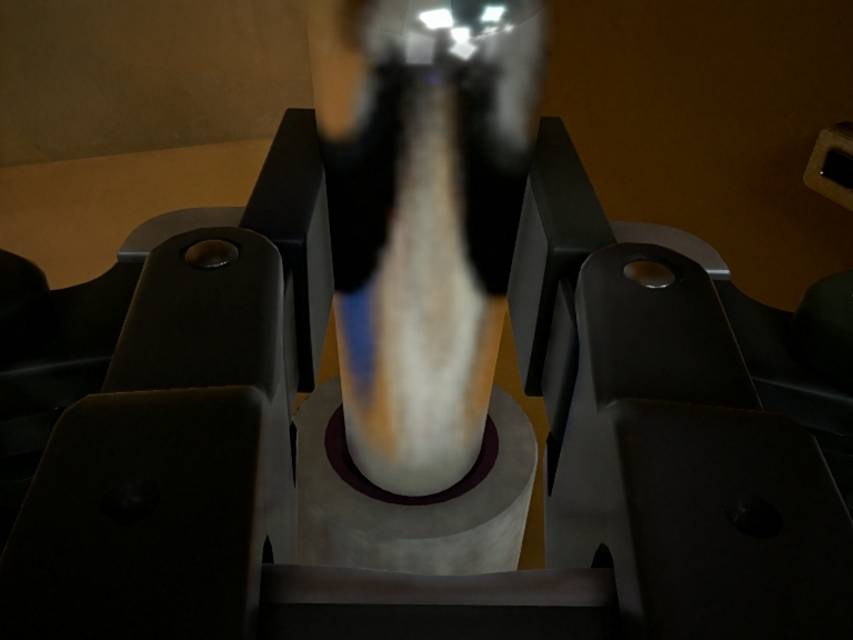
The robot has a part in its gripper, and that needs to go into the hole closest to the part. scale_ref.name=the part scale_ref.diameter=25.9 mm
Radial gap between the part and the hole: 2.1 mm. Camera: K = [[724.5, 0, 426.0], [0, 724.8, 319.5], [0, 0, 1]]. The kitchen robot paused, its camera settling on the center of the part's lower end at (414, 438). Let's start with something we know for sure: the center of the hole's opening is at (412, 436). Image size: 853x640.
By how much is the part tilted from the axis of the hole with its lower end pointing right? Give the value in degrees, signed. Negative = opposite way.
0

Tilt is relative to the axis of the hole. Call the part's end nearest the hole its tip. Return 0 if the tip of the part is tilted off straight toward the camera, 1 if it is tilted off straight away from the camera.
1

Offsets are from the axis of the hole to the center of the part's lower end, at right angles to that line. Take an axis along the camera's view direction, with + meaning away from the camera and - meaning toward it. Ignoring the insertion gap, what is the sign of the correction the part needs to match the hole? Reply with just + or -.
+

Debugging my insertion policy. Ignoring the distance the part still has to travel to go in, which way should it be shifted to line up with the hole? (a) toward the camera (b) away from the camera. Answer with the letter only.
b

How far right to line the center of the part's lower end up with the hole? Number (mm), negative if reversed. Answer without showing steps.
0

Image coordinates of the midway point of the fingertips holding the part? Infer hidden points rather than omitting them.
(422, 179)

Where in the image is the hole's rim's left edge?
(337, 433)

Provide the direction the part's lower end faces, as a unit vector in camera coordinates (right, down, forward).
[-0.03, 0.64, 0.76]

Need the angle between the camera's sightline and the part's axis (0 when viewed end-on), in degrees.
31°

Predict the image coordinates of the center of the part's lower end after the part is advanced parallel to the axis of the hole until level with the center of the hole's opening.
(413, 453)

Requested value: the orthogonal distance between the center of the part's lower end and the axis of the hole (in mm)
5 mm
